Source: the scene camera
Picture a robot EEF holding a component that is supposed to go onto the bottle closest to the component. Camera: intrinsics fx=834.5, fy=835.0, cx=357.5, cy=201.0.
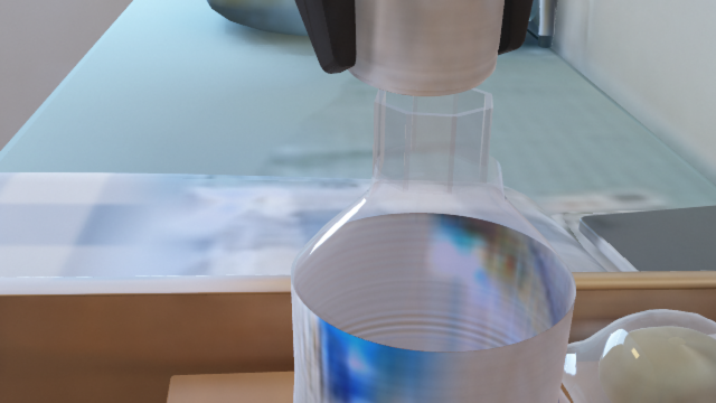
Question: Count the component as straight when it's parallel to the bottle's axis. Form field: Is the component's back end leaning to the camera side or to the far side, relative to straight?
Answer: The back end leans 9° to the camera side.
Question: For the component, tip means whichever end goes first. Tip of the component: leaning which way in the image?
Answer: Left
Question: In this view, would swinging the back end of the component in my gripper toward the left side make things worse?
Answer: No
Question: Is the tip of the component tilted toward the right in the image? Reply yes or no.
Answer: no
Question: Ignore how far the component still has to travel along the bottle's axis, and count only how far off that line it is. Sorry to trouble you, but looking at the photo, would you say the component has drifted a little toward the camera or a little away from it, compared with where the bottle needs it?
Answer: toward
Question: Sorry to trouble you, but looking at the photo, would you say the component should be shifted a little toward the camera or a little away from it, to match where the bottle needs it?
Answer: away
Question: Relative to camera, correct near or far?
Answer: Far
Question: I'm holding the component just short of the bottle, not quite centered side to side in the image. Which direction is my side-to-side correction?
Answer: Rightward.
